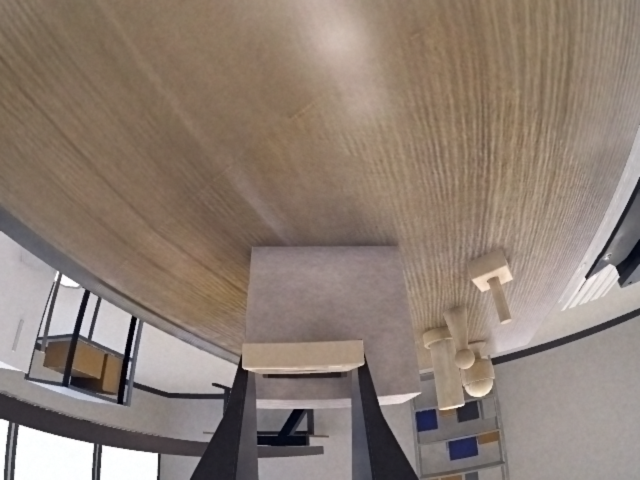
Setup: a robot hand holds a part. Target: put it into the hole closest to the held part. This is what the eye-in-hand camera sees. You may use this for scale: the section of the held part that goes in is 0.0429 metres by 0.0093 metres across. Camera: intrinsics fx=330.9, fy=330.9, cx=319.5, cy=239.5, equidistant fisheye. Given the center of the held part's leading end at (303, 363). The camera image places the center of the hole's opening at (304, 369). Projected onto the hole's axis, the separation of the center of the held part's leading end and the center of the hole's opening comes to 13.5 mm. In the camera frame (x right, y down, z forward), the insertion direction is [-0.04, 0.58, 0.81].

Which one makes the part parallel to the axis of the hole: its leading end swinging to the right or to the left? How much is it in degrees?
Right, 0.4 degrees

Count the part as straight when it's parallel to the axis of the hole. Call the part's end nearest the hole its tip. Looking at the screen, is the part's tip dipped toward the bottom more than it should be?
No

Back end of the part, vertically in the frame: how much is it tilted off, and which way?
10.3°, down

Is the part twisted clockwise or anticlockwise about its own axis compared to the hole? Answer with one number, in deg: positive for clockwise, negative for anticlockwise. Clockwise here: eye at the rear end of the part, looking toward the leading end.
-1.5

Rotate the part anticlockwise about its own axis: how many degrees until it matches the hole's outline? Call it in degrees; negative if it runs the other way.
-1.5

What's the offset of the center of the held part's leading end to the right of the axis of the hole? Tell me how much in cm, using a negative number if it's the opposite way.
-0.05

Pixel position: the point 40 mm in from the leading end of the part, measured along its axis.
(304, 356)

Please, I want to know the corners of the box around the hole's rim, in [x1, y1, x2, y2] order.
[262, 359, 347, 378]

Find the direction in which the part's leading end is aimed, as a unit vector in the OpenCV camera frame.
[-0.05, 0.43, 0.90]

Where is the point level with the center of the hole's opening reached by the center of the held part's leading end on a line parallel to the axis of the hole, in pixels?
(303, 370)

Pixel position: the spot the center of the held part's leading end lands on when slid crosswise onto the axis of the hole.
(304, 362)

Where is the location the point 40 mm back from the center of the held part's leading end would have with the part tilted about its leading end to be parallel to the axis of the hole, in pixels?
(303, 337)
